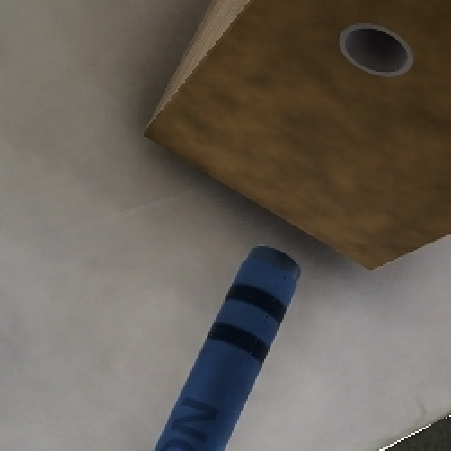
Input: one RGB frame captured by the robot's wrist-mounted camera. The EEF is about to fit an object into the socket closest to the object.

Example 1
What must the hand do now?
Move the object 1 mm right and 5 mm closer to the camera. Then slide it straight in.
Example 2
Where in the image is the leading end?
[276, 259]
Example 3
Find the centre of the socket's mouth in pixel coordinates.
[375, 50]
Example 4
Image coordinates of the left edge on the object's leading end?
[250, 247]
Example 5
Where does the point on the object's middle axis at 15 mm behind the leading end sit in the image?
[230, 359]
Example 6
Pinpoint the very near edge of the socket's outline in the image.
[384, 32]
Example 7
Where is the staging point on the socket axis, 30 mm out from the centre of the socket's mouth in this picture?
[292, 236]
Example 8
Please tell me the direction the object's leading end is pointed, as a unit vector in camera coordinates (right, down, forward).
[0.42, -0.86, 0.30]
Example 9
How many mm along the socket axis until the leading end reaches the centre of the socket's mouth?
31 mm
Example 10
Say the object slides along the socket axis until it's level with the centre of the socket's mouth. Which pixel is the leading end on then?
[361, 69]
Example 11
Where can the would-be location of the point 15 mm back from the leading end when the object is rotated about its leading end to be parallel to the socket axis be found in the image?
[231, 359]
